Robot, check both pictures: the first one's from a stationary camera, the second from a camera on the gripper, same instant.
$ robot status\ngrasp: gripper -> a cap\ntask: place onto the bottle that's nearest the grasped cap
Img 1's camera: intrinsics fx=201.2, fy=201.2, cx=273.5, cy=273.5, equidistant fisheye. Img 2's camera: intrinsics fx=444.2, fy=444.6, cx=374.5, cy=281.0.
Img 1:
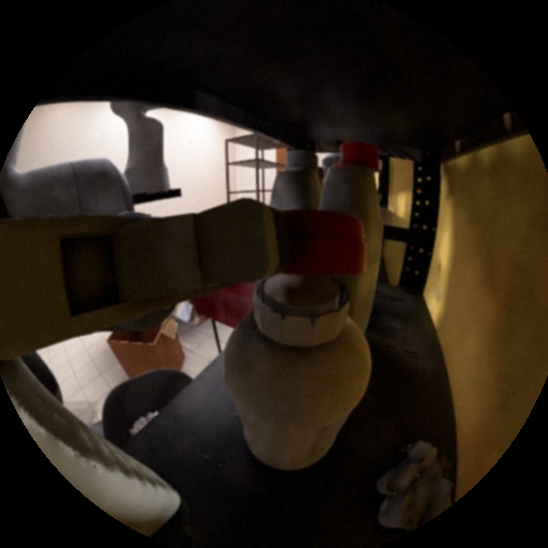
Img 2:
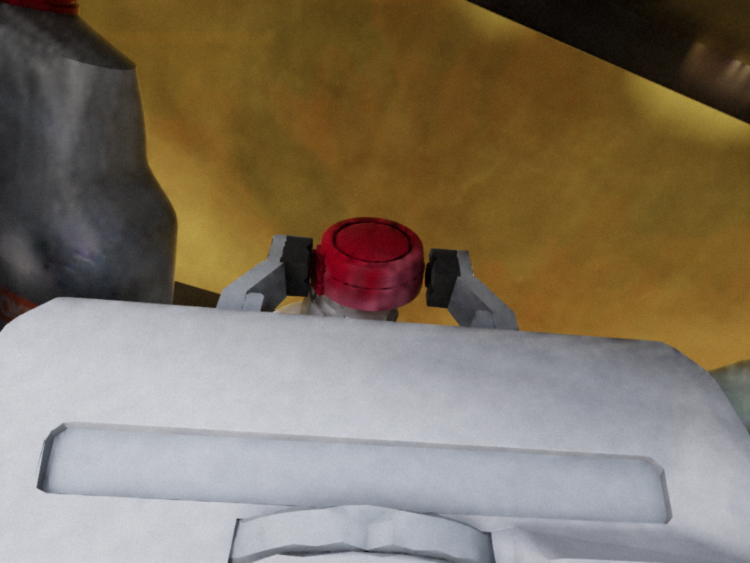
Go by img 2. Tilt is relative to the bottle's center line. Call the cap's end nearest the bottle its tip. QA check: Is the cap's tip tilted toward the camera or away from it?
The tip is tilted 7° away from the camera.
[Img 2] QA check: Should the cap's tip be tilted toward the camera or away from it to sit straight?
The tip should be tilted 7° toward the camera.
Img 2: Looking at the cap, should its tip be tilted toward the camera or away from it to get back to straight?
toward
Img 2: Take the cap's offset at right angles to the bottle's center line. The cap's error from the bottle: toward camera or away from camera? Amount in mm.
Away from camera, 2 mm.
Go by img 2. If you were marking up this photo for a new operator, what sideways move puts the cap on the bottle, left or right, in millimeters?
Left, 1 mm
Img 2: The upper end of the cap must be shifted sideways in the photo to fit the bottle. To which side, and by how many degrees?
Right, 14°
